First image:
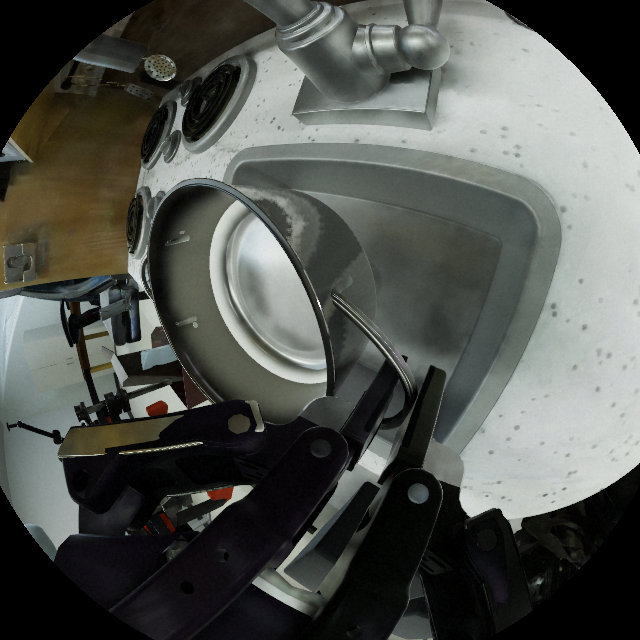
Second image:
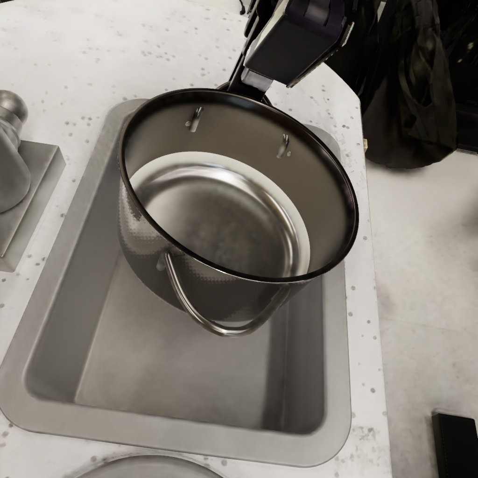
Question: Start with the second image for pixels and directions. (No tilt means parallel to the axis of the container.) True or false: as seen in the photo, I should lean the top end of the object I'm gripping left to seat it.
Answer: True
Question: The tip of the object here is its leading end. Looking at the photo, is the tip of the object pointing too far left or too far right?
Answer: It's pointing too far left.
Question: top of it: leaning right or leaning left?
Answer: right
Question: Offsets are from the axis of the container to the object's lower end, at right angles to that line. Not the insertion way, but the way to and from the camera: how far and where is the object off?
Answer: 10.4 mm too close to the camera
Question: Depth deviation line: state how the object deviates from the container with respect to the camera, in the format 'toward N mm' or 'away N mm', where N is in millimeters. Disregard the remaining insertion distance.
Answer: toward 10.4 mm
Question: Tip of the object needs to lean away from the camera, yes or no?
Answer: Yes
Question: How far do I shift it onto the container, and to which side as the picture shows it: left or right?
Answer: 4.9 mm to the left
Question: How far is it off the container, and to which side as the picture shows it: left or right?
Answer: 4.9 mm to the right
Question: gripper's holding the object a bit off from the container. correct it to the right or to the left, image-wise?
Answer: to the left
